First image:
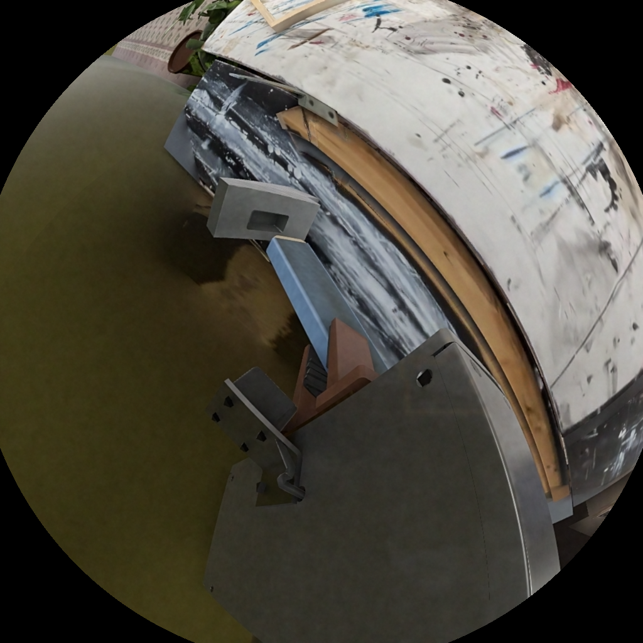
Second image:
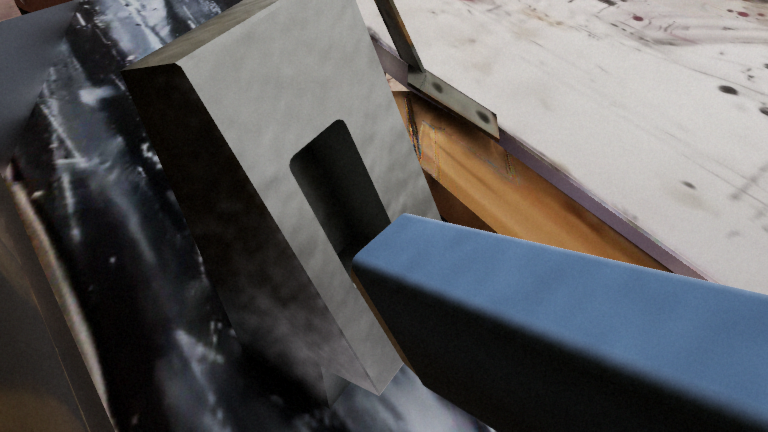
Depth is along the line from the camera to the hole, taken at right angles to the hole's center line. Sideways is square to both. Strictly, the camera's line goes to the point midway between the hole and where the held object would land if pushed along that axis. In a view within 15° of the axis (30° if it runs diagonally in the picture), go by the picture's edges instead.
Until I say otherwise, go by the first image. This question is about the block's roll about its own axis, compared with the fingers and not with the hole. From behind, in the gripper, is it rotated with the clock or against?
against
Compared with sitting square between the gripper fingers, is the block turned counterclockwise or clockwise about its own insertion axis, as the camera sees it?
Counterclockwise
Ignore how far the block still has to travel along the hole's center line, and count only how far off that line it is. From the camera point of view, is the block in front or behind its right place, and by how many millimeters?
Behind, 16.6 mm
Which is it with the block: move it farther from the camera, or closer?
Move it closer to the camera, 16.6 mm.
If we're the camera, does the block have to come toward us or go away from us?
toward us
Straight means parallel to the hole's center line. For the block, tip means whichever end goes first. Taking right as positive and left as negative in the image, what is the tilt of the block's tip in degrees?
11°
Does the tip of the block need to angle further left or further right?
Further left
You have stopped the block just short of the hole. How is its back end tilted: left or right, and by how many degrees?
Left, 11°
